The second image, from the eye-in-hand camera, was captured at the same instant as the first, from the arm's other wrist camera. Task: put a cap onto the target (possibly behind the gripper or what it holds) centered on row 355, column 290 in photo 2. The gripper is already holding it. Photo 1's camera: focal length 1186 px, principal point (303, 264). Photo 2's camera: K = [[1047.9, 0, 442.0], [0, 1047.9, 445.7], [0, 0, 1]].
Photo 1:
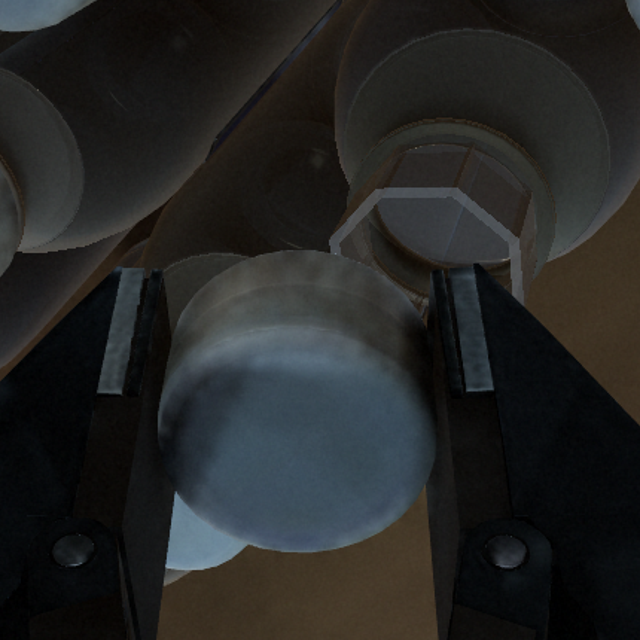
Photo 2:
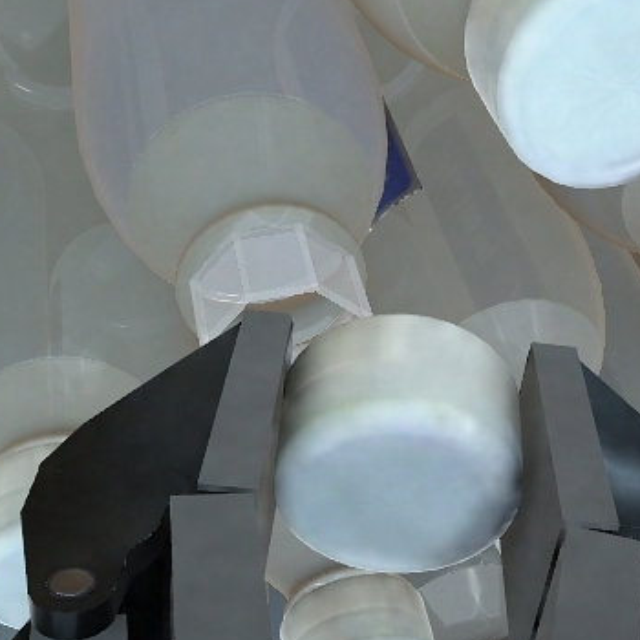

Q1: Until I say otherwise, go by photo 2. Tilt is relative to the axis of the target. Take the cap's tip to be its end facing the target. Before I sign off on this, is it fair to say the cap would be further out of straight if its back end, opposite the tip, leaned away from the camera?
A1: No
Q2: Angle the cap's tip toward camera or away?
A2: toward
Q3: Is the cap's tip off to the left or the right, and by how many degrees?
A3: The right, 14°
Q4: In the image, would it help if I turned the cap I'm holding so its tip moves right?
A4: No
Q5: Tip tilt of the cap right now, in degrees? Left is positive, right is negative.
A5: -14°
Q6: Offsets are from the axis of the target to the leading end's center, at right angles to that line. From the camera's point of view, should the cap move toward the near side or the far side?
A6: Toward the far side.
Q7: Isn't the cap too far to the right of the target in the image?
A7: Yes
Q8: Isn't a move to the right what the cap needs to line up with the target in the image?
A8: No
